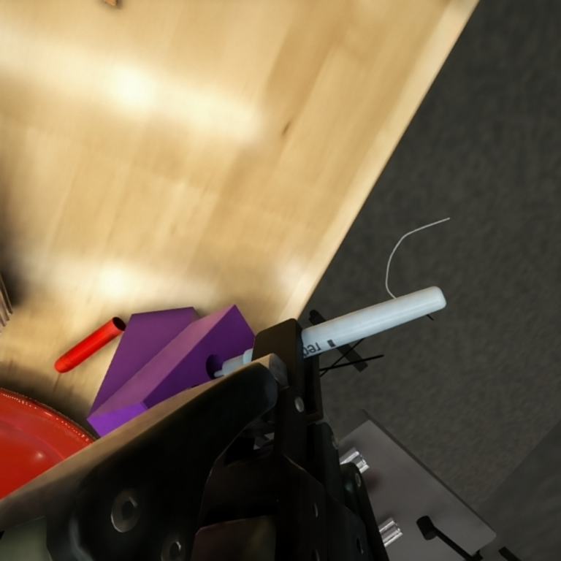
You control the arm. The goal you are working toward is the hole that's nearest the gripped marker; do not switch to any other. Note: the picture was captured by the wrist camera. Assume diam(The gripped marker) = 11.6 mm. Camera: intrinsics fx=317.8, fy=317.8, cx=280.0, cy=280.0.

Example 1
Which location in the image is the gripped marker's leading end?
[214, 375]
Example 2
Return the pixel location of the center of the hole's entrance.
[216, 367]
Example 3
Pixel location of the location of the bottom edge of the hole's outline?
[219, 381]
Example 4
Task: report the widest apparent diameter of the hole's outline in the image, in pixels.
28 px
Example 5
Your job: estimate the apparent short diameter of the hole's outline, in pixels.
19 px
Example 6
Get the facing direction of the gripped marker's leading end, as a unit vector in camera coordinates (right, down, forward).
[-0.83, 0.38, 0.40]
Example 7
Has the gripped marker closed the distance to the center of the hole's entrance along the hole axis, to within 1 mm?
yes
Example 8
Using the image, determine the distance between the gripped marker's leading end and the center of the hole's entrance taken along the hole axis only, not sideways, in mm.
0.2 mm
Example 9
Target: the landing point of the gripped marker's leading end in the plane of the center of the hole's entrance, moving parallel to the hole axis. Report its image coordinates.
[214, 375]
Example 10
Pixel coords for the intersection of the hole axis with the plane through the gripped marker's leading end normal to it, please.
[216, 367]
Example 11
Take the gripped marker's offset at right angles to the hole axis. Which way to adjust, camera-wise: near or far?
Far.
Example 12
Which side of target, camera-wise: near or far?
Near.
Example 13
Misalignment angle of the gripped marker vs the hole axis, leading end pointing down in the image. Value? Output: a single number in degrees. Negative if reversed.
1
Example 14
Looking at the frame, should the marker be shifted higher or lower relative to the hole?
Higher
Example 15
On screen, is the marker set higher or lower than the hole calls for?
lower
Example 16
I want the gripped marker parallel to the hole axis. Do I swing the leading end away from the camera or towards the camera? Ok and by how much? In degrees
away, 4°
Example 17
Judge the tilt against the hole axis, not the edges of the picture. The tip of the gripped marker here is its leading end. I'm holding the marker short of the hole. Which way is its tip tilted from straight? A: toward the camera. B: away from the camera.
A
